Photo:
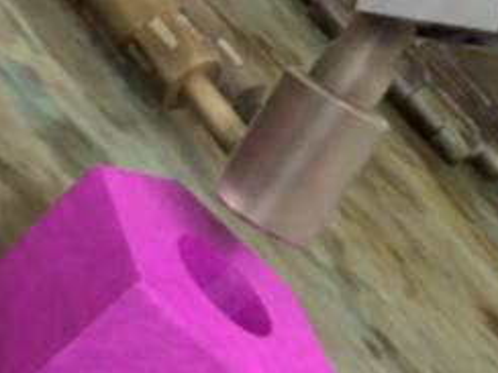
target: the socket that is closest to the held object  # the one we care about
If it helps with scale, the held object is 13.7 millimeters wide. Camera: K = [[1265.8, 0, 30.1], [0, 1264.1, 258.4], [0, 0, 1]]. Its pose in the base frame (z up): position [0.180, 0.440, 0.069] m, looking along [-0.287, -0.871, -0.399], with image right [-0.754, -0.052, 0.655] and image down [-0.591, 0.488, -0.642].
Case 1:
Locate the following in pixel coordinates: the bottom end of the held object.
(259, 218)
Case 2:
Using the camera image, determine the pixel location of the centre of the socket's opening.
(225, 285)
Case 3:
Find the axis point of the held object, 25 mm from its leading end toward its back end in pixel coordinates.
(376, 35)
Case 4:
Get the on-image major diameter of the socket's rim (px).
133 px
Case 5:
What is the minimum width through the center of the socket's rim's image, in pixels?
41 px
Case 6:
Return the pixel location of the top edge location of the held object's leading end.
(210, 187)
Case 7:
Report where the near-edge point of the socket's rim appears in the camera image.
(209, 300)
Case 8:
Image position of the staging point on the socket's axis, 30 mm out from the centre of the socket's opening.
(429, 104)
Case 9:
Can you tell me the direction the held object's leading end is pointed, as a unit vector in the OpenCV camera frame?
[-0.48, 0.83, 0.29]
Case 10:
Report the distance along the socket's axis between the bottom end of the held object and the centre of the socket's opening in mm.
5.7 mm
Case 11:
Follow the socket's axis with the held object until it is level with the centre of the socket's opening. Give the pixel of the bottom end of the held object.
(225, 248)
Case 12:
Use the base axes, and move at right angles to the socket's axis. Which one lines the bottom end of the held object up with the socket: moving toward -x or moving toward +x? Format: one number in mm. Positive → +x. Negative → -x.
1.3
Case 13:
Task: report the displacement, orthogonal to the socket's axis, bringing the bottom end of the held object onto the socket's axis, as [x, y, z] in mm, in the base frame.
[1.3, 10.2, 0.0]
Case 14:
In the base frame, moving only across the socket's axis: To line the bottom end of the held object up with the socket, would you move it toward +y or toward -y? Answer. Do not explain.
+y
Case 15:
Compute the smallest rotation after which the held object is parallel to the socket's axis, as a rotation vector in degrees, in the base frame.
[-10, -12, 0]
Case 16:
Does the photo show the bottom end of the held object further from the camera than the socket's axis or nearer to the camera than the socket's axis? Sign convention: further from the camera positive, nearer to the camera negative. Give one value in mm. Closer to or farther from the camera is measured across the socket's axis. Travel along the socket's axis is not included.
9.8
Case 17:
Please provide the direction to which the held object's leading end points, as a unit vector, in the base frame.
[-0.21, 0.17, -0.96]
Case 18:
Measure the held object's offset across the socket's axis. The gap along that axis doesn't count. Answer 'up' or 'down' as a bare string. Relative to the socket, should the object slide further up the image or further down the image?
down
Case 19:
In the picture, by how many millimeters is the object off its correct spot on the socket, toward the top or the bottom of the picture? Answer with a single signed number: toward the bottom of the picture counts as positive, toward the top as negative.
-3.1 mm
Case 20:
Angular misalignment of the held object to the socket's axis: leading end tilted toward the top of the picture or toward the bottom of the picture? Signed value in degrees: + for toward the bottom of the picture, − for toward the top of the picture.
15.2
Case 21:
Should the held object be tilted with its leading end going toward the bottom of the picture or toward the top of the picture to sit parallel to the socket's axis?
up
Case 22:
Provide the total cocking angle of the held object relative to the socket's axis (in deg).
15.7°
